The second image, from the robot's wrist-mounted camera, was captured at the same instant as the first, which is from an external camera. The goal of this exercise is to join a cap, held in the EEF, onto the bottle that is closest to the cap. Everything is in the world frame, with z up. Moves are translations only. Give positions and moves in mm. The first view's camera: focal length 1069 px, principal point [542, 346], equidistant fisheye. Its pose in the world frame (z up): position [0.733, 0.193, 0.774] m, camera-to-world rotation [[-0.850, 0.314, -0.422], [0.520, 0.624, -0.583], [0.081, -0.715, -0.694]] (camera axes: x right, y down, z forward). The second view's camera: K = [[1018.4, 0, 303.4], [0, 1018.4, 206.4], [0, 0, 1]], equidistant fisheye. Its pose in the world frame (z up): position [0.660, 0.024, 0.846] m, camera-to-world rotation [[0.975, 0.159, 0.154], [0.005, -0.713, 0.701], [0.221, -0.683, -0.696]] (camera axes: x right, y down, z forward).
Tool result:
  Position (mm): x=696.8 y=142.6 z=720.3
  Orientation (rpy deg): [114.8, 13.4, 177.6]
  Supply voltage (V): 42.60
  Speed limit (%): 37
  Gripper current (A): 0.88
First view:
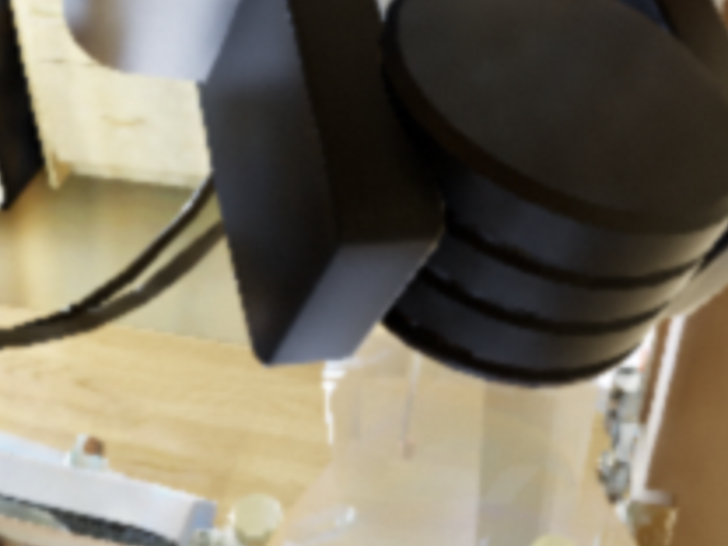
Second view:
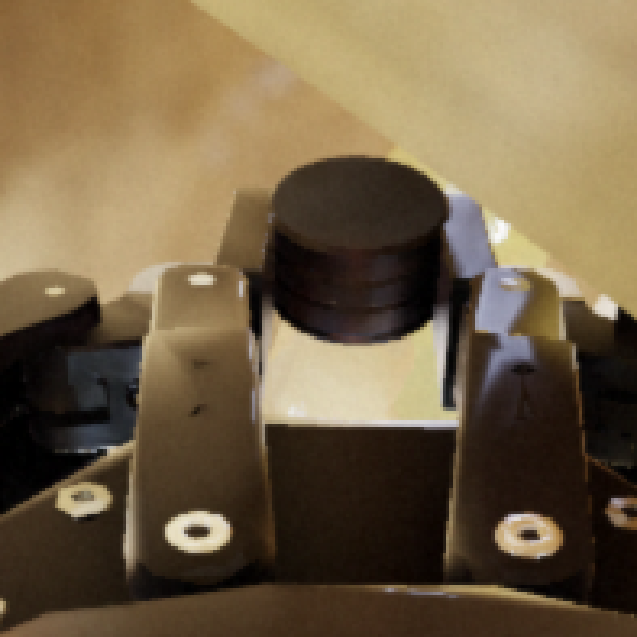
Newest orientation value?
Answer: [114.8, 13.4, 177.6]

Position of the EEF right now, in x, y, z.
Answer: x=696.8 y=142.6 z=720.3

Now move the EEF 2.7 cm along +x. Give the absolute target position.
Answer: x=723.8 y=142.6 z=720.3
